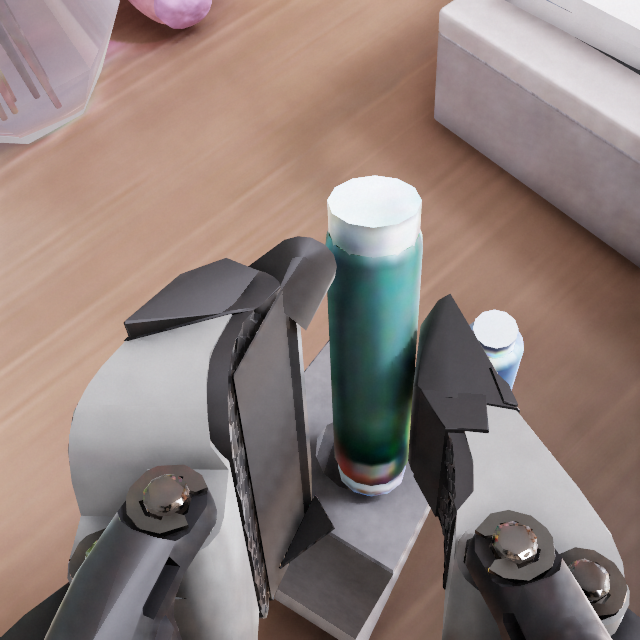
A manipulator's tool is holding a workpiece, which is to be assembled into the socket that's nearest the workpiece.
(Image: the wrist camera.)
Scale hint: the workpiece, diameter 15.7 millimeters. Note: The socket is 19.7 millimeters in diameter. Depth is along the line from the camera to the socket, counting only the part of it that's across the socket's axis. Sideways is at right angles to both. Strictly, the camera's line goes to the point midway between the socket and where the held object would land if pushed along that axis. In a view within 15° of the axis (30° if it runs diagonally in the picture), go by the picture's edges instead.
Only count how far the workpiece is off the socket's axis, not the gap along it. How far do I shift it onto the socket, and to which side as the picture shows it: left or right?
3.6 mm to the left

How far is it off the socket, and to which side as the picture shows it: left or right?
3.6 mm to the right

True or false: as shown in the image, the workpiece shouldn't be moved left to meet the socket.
False

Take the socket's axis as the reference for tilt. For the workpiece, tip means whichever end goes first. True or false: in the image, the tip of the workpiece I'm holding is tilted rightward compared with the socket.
True

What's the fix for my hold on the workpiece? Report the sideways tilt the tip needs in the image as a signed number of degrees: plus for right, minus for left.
-13.1°

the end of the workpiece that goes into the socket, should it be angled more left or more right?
left

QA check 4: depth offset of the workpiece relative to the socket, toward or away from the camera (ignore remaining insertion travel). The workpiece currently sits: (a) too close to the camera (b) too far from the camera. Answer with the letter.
a

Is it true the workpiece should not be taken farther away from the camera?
No
